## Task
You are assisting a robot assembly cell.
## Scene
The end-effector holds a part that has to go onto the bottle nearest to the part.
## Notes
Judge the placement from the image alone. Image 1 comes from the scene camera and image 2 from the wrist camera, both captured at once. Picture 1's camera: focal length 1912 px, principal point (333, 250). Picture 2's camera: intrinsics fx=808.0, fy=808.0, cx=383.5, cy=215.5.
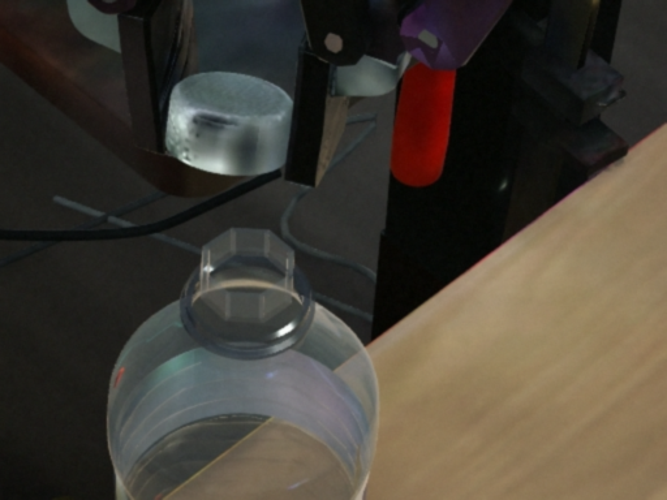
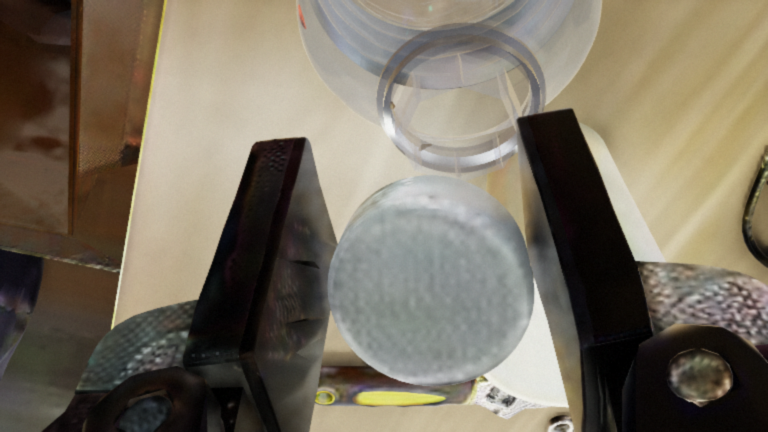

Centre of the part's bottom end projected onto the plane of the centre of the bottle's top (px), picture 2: (425, 127)
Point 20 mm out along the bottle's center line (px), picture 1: (248, 199)
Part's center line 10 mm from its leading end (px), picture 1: (232, 102)
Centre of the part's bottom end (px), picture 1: (227, 147)
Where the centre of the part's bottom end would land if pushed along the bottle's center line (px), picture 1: (227, 248)
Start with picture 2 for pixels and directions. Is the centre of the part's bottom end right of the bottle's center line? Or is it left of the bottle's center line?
Left
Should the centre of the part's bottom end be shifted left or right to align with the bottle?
Right
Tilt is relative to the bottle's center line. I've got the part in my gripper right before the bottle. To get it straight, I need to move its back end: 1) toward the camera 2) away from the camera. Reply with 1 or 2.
2
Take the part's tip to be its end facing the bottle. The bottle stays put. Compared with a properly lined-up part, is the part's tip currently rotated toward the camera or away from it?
The tip is rotated 21.6° away from the camera.
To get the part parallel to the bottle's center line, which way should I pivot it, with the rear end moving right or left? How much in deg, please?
Right, 1.3°
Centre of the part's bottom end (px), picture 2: (432, 266)
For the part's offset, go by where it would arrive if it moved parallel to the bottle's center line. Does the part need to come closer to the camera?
No.
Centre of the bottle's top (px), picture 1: (247, 262)
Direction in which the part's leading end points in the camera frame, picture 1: [-0.14, 0.88, 0.46]
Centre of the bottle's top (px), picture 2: (460, 134)
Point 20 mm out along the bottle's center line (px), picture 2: (468, 216)
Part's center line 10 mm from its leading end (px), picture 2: (431, 300)
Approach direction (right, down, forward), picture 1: [-0.04, 0.66, 0.75]
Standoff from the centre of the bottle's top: 0.031 m
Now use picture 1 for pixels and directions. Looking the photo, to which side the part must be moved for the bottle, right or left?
Right
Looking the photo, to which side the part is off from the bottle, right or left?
Left
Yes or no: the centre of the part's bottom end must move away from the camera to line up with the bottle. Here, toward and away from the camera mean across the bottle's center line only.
No
